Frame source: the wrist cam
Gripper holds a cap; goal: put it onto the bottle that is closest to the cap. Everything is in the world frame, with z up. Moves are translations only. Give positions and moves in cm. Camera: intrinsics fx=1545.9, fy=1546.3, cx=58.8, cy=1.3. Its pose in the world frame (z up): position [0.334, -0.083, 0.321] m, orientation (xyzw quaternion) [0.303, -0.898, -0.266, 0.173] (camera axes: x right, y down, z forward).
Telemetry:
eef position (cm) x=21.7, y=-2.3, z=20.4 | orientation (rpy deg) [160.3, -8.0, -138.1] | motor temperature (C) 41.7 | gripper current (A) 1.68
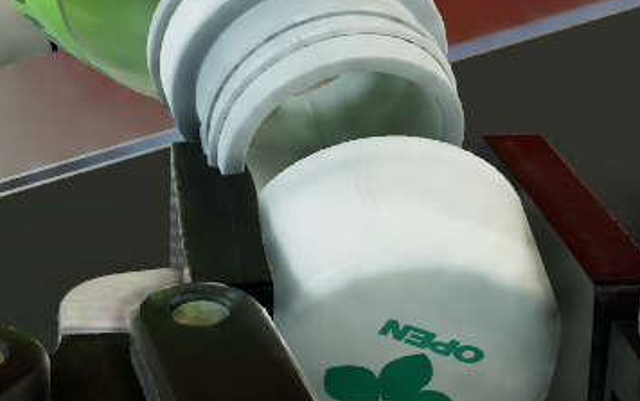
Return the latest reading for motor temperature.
41.7 C
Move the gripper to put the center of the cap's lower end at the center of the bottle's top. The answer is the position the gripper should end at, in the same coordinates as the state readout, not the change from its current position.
x=22.4, y=-2.7, z=19.9
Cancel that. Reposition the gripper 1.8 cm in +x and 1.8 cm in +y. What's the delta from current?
x=1.8, y=1.8, z=0.0
